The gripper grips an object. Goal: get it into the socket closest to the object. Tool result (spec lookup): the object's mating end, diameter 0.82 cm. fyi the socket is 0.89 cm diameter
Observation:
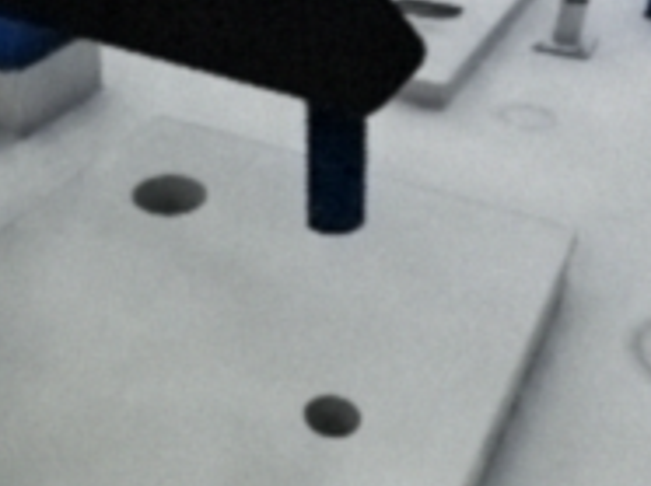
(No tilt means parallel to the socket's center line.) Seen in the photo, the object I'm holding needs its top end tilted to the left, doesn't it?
No
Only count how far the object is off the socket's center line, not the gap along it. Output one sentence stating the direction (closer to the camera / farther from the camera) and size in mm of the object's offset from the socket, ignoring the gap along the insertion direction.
The object is 3.1 mm farther from the camera.
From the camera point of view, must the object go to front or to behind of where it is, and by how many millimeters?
To front, 3.1 mm
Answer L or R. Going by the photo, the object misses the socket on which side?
L
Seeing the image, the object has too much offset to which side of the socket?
The left
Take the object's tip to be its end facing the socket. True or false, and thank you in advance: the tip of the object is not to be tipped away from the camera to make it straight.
False
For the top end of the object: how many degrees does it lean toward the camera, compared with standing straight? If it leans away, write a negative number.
-9°
